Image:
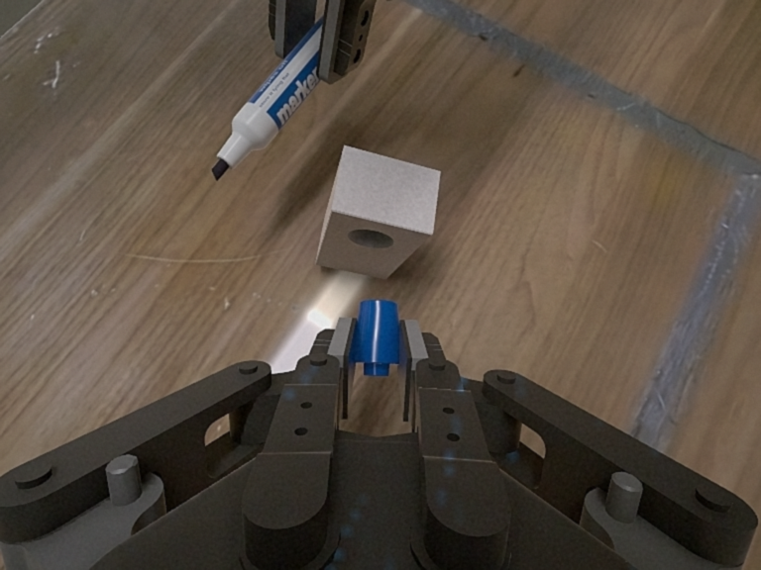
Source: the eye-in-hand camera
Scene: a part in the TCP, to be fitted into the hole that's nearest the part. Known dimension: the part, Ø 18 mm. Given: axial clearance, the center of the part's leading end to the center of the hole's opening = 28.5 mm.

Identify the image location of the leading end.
(378, 303)
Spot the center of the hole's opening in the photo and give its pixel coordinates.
(370, 239)
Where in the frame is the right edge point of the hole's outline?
(393, 243)
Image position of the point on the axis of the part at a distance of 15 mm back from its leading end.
(377, 341)
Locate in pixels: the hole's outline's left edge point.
(347, 235)
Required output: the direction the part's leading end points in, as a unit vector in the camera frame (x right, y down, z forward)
[0.04, -0.97, 0.22]
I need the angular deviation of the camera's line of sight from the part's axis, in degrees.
80
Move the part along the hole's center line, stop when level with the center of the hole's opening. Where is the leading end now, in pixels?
(389, 237)
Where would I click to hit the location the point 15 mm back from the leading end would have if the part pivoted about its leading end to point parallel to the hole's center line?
(373, 340)
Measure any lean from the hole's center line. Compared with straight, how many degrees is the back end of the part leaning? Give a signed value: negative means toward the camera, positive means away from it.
+2°
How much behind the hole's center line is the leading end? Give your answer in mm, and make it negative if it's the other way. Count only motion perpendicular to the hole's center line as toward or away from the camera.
-6
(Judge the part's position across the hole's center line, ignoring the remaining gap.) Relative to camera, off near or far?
Near
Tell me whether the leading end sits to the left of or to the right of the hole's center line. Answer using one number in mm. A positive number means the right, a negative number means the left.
8
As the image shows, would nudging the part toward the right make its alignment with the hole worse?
Yes
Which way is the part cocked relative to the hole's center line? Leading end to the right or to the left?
left
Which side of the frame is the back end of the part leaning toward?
Right
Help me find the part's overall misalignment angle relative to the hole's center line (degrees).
7
